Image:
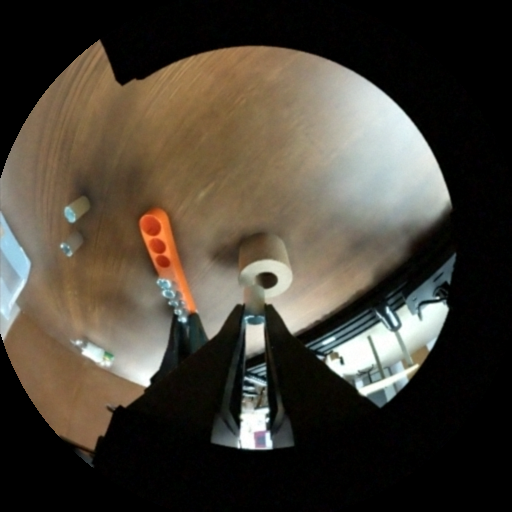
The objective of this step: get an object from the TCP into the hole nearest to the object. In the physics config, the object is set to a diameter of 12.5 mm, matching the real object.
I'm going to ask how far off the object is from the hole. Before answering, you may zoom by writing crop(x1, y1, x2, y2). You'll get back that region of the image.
crop(190, 230, 290, 330)
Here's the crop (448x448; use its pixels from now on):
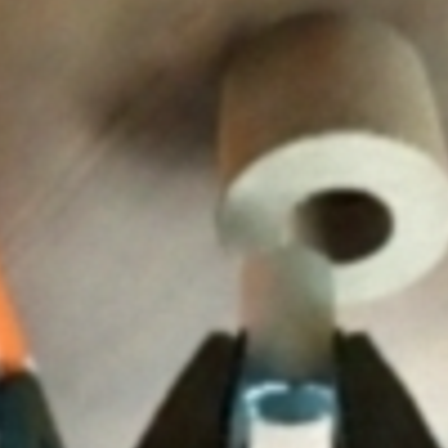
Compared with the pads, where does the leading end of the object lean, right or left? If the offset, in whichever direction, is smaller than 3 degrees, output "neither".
neither
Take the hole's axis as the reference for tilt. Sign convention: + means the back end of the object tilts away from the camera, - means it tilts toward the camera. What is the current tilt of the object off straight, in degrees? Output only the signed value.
+6
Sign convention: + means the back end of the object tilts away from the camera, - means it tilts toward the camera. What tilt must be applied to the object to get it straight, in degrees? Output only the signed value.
-6
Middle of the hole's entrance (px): [338, 228]
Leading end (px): [286, 270]
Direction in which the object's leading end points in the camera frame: [-0.03, -0.69, 0.72]
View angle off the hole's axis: 46 degrees
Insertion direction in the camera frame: [-0.03, -0.61, 0.79]
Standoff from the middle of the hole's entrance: 7.7 mm
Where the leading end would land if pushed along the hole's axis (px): [285, 229]
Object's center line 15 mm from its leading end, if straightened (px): [289, 361]
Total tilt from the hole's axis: 6 degrees
